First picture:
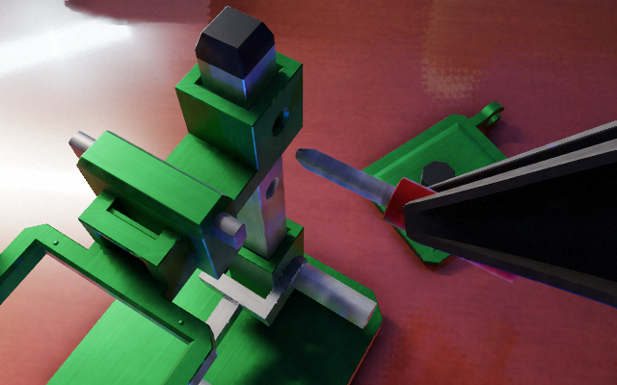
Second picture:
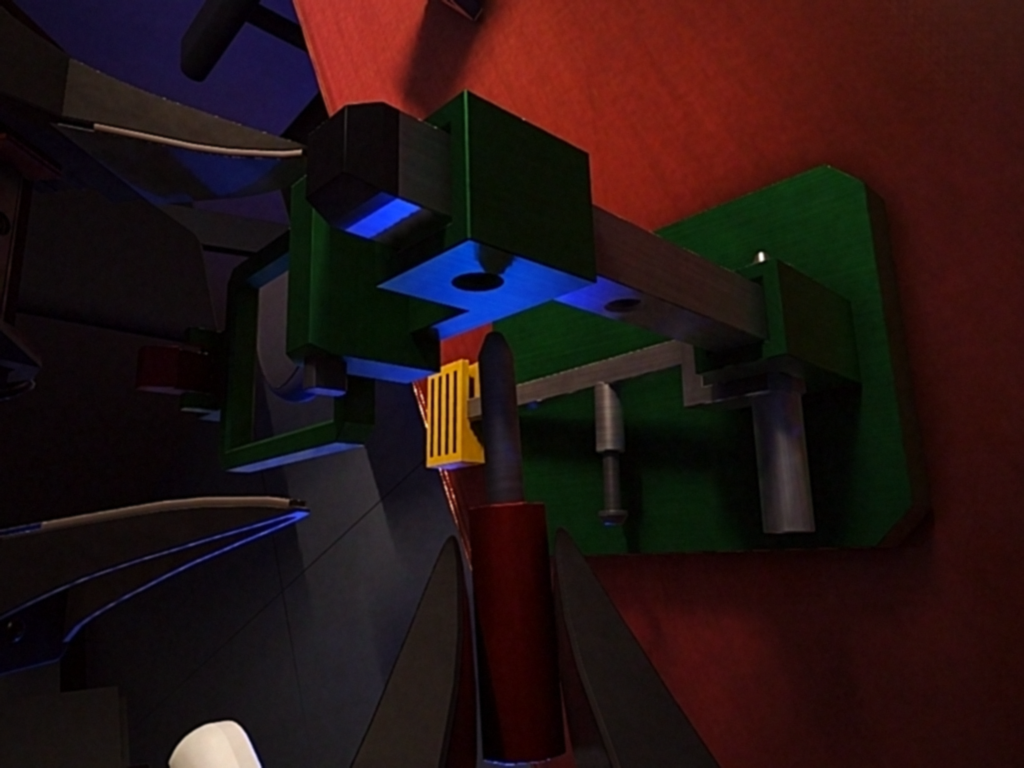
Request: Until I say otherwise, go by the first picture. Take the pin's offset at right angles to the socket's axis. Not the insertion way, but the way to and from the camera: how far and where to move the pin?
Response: 3.7 mm closer to the camera
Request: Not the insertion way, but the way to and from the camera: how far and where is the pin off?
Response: 3.7 mm too far from the camera
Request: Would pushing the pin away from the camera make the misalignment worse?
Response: Yes
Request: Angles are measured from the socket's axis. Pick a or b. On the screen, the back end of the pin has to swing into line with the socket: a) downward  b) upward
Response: a
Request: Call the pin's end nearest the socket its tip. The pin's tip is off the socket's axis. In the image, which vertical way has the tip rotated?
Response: Down
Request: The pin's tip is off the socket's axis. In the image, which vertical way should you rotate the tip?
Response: Up
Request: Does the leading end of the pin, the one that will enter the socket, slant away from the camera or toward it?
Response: toward
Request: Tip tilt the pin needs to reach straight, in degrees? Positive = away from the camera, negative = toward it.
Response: +2°
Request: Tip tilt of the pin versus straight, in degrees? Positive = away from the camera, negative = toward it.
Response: -2°
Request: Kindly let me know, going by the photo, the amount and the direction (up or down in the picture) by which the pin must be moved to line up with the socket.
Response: Up, 5.3 mm
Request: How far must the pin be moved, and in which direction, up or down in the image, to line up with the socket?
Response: 5.3 mm up
